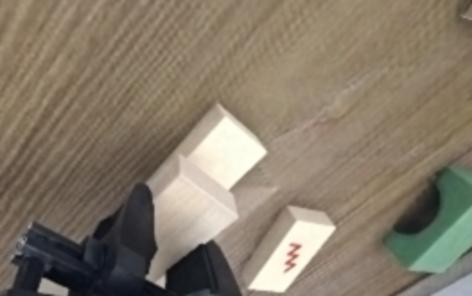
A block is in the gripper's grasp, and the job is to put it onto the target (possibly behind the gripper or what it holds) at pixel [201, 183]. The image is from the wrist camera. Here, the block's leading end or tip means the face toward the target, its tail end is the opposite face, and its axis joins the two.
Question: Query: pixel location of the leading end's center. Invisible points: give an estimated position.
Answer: (158, 219)
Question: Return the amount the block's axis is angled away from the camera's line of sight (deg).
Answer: 41.0°
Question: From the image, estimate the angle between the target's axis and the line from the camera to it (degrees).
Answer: 38.2°
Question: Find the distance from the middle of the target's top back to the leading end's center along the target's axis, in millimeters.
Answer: 21.2 mm
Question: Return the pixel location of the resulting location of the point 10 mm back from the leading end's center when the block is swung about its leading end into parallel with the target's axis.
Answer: (162, 234)
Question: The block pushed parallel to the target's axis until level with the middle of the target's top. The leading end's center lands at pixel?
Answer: (151, 190)
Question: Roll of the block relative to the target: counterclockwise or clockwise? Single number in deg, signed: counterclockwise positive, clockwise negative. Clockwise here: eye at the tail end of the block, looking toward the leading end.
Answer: 0.3
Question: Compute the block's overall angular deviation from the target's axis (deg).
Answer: 9.5°
